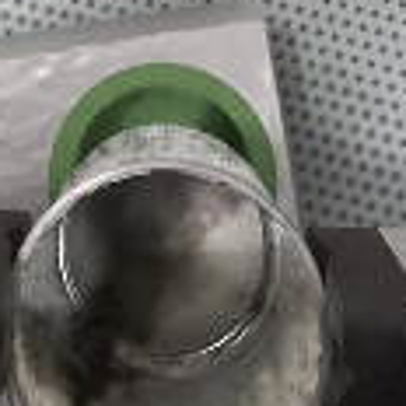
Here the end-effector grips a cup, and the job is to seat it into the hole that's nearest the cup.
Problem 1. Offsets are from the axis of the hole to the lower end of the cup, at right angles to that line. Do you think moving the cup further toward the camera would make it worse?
Yes
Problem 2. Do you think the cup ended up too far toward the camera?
Yes
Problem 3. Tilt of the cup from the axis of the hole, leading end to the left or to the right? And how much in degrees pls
right, 0.9°
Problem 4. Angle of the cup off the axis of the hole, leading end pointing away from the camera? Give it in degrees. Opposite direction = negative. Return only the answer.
2.2
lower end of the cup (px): (164, 240)
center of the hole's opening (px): (162, 180)
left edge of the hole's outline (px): (70, 184)
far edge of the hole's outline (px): (167, 277)
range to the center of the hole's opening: 13.6 cm
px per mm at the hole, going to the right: 4.4
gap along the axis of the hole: 29 mm
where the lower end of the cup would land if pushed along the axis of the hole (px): (160, 168)
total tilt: 2.4°
